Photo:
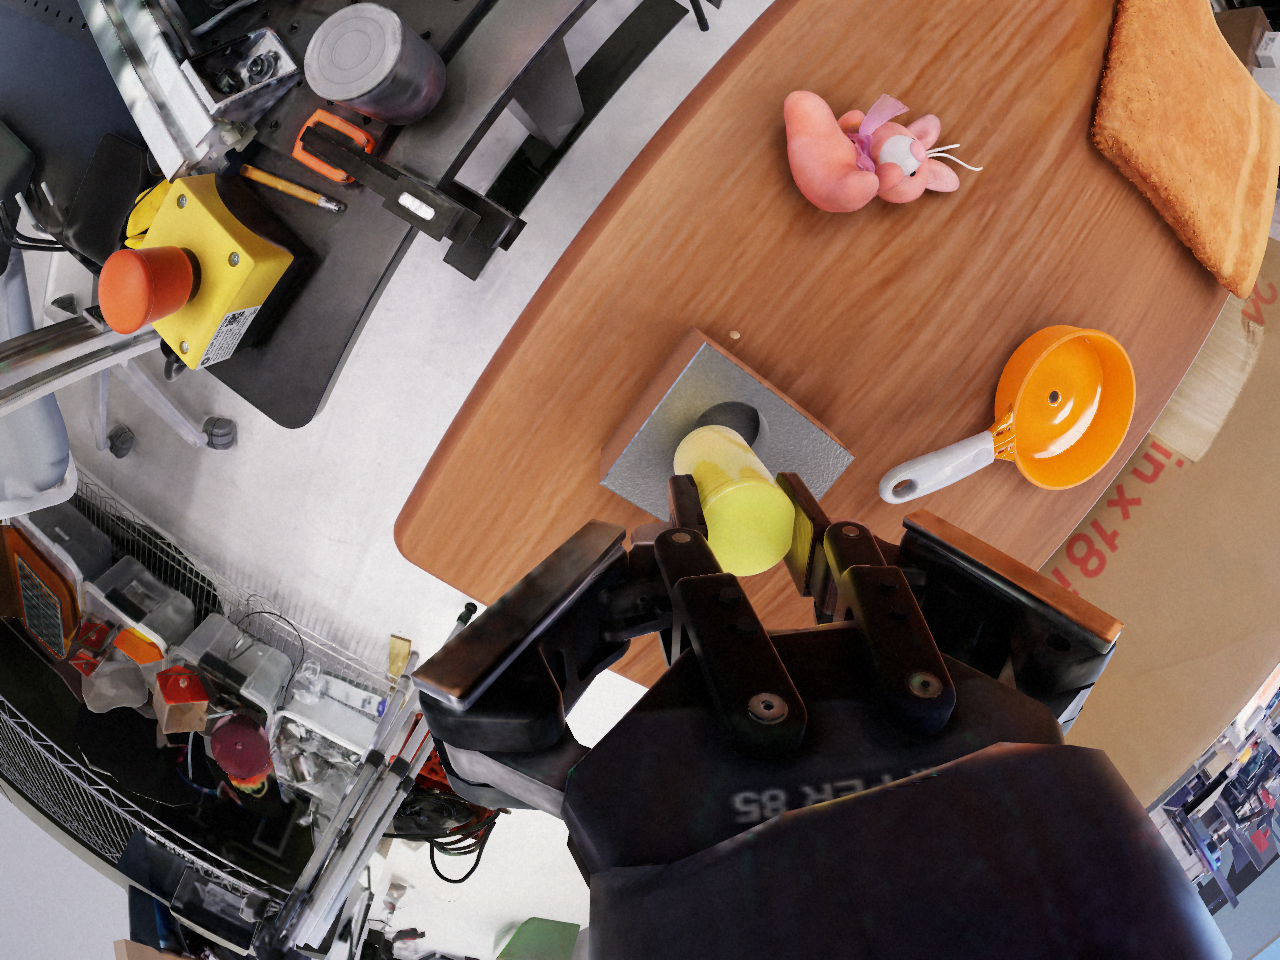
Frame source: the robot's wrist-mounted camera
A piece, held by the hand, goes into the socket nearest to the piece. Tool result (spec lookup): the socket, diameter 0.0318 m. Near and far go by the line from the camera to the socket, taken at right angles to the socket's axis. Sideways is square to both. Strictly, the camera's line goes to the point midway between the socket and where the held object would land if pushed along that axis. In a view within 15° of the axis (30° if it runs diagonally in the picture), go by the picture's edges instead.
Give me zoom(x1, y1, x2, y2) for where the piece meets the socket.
zoom(570, 350, 850, 630)
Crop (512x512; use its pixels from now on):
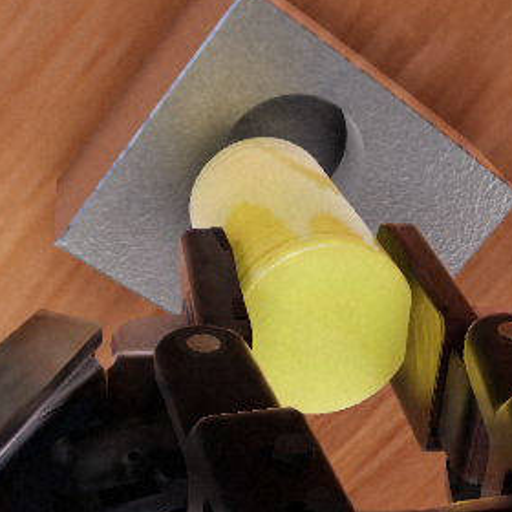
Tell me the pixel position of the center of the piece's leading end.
(260, 205)
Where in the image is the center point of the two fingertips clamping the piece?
(299, 272)
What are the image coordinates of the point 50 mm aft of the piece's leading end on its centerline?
(311, 305)
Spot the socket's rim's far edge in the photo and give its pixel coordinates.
(320, 226)
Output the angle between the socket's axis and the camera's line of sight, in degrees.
24.4 degrees
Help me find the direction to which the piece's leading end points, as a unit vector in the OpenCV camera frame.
[-0.04, -0.35, 0.94]
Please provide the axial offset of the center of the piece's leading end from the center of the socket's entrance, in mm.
7.6 mm
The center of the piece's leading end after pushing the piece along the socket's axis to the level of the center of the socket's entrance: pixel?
(254, 191)
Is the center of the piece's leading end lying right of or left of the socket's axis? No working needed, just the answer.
left
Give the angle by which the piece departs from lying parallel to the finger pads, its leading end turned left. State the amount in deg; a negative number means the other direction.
1.5
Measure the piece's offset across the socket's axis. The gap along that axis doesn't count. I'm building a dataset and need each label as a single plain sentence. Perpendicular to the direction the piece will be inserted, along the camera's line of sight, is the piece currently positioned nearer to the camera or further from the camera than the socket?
It is positioned further from the camera.
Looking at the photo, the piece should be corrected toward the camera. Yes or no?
Yes
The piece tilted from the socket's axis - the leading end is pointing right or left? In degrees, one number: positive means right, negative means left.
-2.0
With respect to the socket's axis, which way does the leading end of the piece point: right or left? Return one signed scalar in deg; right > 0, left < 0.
-2.0
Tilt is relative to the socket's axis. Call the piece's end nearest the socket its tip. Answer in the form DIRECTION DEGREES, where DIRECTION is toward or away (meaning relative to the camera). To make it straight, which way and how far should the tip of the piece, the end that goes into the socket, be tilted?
toward 4.4
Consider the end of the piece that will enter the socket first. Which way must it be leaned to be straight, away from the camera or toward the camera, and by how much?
Toward the camera, 4.4°
